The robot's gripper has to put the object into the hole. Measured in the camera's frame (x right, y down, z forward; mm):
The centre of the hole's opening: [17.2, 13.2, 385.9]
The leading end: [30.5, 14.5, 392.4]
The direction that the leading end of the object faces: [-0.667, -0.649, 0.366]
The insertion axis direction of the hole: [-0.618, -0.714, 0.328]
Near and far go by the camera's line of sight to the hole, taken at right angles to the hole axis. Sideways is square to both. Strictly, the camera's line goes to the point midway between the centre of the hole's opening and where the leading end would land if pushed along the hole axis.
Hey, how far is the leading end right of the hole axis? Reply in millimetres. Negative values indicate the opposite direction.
9.0
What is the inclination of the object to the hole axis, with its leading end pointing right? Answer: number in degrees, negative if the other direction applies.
-4.7
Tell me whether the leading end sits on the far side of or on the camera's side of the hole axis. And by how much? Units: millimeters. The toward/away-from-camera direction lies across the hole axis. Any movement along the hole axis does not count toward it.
9.5 mm to the far side
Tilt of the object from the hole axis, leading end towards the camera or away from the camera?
Away
